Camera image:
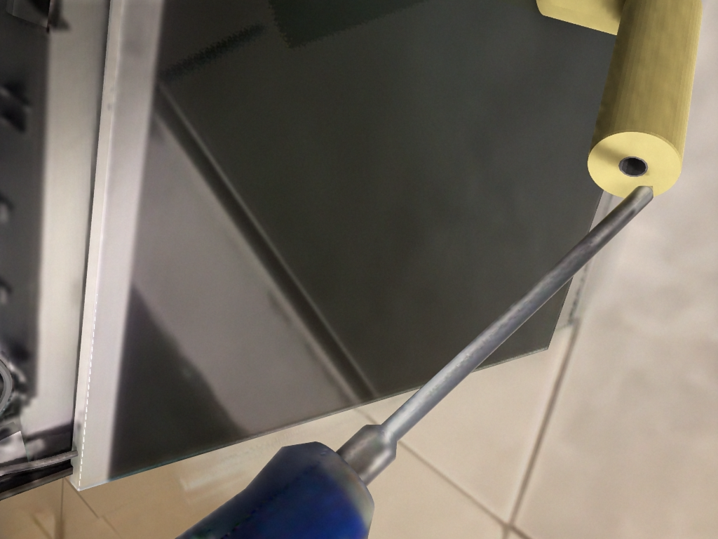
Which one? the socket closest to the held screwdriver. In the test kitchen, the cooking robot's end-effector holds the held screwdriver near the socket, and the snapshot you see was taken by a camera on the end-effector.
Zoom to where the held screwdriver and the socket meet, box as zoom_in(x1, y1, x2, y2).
zoom_in(548, 140, 718, 310)
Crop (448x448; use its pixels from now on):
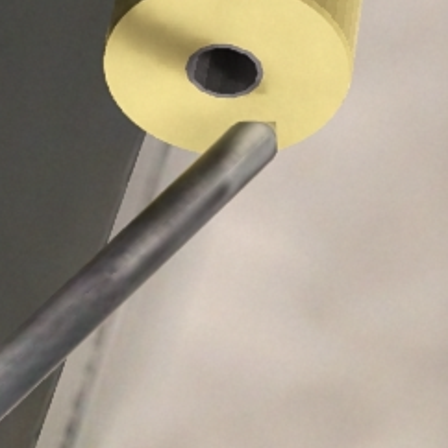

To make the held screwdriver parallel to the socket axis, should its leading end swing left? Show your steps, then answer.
Leading end at (275, 120)
20 mm back along its center line: (122, 269)
If it were straight, that would be at (243, 317)
The difference has a component of 127.2 px left
At about 14.99 px/mm, that's 127.2 / 14.99 = 8.5 mm
Its back end leans asin(8.5 / 20) = 25° that way, so its leading end points right
=> yes

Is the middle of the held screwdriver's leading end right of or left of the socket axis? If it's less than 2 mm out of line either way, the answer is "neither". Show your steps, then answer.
Leading end at (275, 120), socket at (224, 71)
Gap along the axis ≈ 2.3 mm
Pushed straight in, it lands at (279, 99)
Its miss has a component of 59.1 px right
Scale that way ≈ 14.01 px/mm
Offset = 59.1 / 14.01 = 4.2 mm
=> right

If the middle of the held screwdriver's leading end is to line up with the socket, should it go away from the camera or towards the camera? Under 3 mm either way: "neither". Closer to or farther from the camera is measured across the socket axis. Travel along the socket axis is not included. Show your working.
Leading end at (275, 120), socket at (224, 71)
Gap along the axis ≈ 2.3 mm
Pushed straight in, it lands at (279, 99)
Its miss has a component of 21.6 px away from the camera
Scale that way ≈ 9.98 px/mm
Offset = 21.6 / 9.98 = 2.2 mm
=> neither

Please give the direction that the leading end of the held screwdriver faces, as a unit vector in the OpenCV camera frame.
[0.69, -0.57, 0.44]

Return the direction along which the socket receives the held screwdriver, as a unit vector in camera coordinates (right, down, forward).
[0.32, -0.74, 0.59]

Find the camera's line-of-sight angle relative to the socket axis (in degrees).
42°

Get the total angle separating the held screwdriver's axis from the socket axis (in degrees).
25°
